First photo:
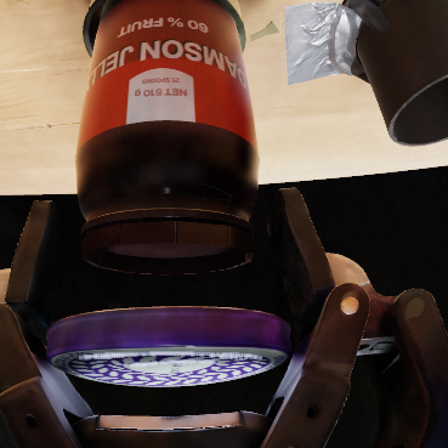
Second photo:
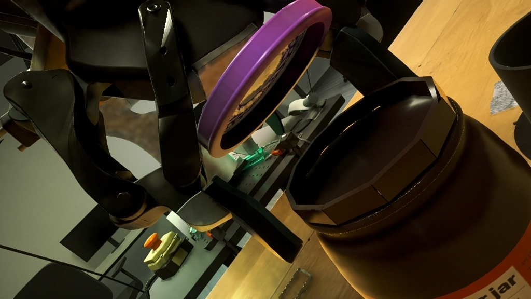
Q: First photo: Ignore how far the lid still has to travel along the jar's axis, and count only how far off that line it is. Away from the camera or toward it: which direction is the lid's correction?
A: Away from the camera.

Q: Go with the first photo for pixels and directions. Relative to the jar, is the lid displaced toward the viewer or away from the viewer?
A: Toward the viewer

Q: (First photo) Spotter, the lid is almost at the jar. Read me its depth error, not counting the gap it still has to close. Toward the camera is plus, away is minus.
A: +19.0 mm

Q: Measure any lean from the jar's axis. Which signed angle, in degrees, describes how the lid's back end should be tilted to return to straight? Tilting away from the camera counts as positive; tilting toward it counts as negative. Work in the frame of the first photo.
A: +18°
